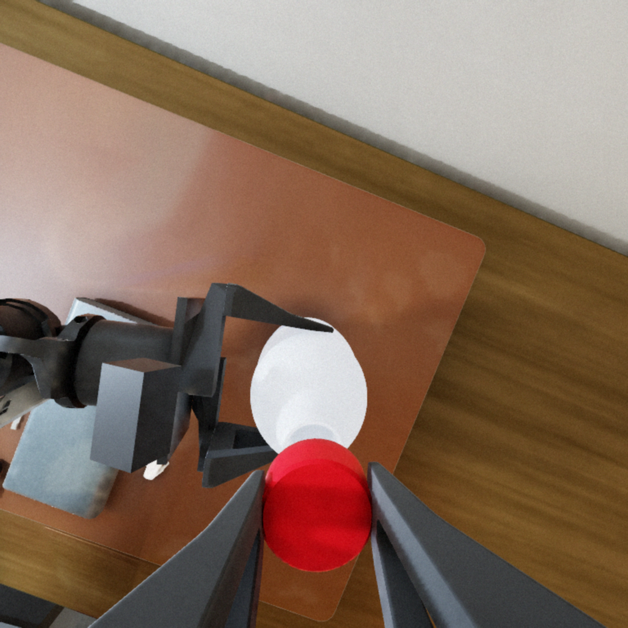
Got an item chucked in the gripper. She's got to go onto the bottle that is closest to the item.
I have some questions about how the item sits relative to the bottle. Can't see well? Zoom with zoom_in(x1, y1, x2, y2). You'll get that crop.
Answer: zoom_in(220, 380, 410, 570)
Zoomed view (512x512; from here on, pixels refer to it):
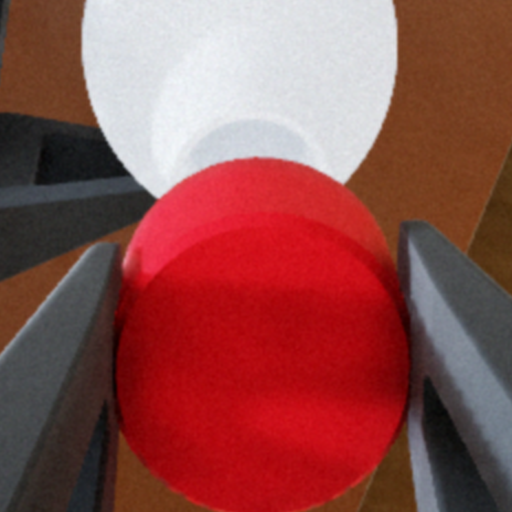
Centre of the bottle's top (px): (251, 192)
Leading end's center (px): (258, 292)
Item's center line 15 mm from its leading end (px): (263, 369)
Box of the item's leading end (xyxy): [119, 155, 395, 427]
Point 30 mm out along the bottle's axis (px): (258, 294)
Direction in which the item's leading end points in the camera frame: [-0.03, -0.03, 1.00]
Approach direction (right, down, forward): [-0.03, -0.03, 1.00]
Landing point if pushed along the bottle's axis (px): (249, 171)
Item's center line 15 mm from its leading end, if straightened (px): (263, 369)
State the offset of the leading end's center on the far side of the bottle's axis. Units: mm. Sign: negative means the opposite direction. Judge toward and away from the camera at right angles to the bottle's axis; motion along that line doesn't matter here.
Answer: -3
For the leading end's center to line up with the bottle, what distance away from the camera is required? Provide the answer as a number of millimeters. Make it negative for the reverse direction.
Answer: 3
